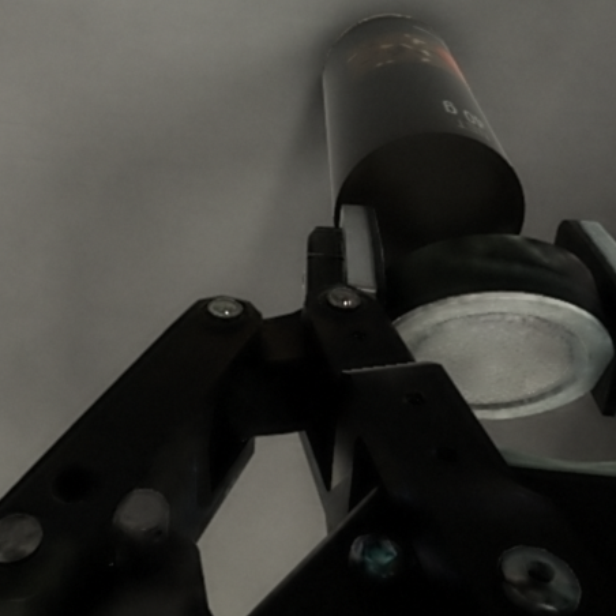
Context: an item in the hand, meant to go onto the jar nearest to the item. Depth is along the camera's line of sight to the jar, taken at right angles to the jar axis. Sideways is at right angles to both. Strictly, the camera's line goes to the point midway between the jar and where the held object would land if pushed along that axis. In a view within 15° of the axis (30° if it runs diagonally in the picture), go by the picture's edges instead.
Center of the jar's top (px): [428, 217]
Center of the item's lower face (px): [478, 303]
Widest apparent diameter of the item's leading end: 227 px
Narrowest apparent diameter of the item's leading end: 125 px
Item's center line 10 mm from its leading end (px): [486, 350]
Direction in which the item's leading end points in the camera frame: [0.08, -0.71, 0.70]
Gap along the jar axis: 26 mm
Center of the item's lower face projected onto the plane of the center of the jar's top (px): [453, 231]

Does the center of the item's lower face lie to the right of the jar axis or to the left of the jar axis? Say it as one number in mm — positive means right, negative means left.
4

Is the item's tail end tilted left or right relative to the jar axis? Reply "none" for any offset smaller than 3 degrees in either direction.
Left

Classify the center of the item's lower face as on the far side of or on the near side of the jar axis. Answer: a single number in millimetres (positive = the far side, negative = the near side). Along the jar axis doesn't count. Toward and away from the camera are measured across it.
5

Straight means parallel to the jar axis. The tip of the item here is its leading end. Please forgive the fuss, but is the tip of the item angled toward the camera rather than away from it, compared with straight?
Yes
